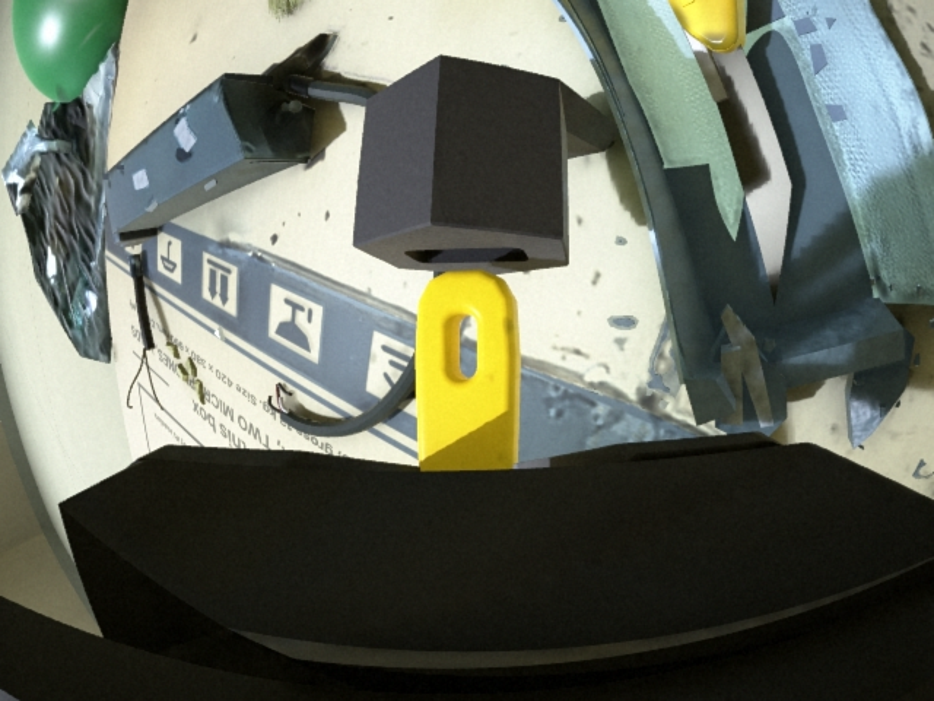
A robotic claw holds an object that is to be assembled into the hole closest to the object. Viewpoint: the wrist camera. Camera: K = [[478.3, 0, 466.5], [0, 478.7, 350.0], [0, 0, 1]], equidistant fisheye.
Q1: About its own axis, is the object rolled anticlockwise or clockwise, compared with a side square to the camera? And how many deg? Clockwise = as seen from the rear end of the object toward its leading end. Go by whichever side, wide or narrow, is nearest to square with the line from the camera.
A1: anticlockwise, 17 degrees

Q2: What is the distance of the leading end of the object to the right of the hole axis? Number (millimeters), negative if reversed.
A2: 0.3

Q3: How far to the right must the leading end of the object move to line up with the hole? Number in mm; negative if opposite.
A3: -0.3

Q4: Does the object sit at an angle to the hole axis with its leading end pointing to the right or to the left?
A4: left

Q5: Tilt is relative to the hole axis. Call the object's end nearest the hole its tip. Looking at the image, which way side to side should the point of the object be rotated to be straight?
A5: Right

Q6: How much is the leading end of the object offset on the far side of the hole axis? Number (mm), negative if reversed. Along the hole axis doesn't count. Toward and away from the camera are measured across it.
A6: 0.4
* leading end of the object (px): (467, 272)
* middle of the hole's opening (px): (467, 255)
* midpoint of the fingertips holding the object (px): (466, 492)
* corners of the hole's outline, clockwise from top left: (399, 251), (522, 247), (530, 261), (421, 263)
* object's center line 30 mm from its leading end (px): (468, 399)
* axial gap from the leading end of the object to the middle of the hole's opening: 3.9 mm
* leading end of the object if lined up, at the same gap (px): (466, 271)
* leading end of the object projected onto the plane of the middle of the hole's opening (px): (468, 256)
